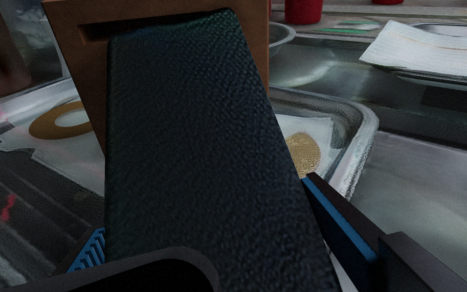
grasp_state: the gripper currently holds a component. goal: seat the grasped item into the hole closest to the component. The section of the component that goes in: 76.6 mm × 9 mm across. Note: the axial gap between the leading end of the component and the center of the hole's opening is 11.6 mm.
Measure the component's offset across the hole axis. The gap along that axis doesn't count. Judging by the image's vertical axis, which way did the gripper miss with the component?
Up
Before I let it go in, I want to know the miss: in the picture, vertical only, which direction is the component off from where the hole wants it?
Up
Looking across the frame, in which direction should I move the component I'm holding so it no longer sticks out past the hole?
To the left.
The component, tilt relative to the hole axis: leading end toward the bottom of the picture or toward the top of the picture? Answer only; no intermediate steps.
up
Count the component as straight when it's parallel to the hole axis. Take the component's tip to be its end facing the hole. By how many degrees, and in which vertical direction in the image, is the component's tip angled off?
26° up
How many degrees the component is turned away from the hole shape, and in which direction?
7° counterclockwise
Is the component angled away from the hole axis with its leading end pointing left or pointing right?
left
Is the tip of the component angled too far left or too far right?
Too far left
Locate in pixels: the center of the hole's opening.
(145,27)
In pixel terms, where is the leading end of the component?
(172,26)
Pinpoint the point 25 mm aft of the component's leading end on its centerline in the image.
(177,54)
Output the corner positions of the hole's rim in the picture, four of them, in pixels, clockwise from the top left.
(76,24), (207,10), (209,30), (83,45)
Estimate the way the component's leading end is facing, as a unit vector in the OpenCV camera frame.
[-0.22, -0.85, 0.49]
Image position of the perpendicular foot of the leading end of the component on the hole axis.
(144,31)
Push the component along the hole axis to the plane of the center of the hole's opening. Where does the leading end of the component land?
(172,22)
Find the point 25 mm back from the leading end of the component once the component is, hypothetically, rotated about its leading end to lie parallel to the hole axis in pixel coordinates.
(172,35)
